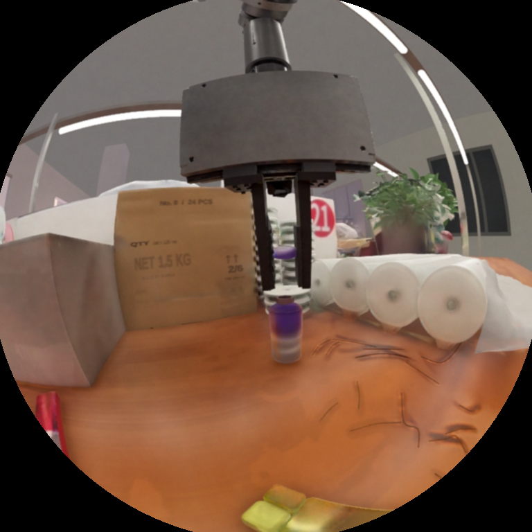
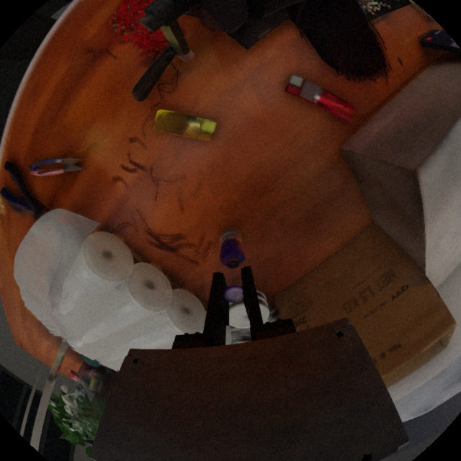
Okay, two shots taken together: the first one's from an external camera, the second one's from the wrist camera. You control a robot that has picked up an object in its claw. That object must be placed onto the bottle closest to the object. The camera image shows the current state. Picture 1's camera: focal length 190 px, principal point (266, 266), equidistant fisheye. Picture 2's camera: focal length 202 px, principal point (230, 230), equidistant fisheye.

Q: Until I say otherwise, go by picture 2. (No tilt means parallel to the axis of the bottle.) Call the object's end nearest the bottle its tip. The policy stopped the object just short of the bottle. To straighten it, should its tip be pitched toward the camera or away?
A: Its tip should be pitched toward the camera.

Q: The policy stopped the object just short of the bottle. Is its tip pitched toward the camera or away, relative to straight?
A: Its tip is pitched away from the camera.

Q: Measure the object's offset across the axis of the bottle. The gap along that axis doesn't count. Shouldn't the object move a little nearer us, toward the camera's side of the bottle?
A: Yes

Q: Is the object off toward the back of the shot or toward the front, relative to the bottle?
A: Toward the back

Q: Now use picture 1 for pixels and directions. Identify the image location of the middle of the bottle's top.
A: (284, 297)

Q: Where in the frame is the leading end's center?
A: (284, 256)

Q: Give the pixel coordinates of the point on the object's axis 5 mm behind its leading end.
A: (284, 250)

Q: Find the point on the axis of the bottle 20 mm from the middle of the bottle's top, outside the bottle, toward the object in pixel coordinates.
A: (283, 270)

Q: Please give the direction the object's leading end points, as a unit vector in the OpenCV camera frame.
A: [0.08, 0.95, 0.30]

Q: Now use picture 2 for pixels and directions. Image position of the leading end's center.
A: (234, 291)

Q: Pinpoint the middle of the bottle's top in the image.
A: (232, 264)

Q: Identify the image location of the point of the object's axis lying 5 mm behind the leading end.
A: (234, 295)

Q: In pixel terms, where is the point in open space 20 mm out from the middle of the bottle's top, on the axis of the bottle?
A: (233, 278)

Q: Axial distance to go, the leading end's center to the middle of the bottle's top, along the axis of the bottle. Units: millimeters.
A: 29.7 mm

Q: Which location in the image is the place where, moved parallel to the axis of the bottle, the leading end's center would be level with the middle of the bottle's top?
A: (232, 269)

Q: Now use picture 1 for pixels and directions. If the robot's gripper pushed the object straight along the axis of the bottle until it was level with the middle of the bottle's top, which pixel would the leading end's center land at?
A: (286, 294)

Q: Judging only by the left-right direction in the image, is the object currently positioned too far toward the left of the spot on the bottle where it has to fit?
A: No

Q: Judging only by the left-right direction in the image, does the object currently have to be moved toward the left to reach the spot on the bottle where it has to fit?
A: Yes
